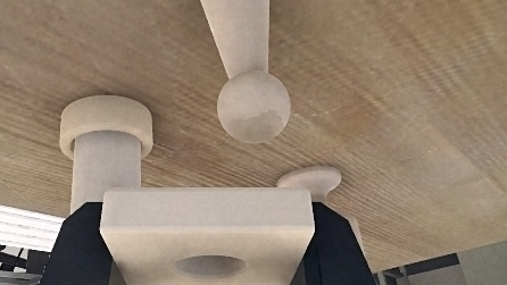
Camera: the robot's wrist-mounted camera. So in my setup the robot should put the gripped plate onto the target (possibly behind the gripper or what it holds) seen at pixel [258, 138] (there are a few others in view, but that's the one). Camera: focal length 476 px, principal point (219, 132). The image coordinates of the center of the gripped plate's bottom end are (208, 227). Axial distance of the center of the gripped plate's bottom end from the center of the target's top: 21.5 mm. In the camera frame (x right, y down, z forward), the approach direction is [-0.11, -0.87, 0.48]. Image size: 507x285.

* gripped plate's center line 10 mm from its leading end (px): (208, 267)
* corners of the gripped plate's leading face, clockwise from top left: (103, 185), (311, 183), (283, 257), (133, 259)
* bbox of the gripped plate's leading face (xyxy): [103, 183, 311, 259]
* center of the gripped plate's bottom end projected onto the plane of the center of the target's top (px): (201, 150)
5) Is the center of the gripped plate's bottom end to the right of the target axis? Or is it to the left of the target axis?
left
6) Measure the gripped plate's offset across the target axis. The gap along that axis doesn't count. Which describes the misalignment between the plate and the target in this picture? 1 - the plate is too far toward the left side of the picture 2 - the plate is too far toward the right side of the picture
1
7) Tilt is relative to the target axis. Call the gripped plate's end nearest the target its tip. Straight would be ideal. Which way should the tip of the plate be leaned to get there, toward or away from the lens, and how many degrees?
Toward the lens, 5°
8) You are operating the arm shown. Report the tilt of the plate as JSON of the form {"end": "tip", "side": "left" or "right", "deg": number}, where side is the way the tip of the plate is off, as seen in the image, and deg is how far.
{"end": "tip", "side": "right", "deg": 5}
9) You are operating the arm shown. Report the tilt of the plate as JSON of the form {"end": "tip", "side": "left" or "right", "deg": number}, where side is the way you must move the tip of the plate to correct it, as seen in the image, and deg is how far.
{"end": "tip", "side": "left", "deg": 5}
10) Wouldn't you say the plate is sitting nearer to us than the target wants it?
No
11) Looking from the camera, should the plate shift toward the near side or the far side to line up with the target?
Near side
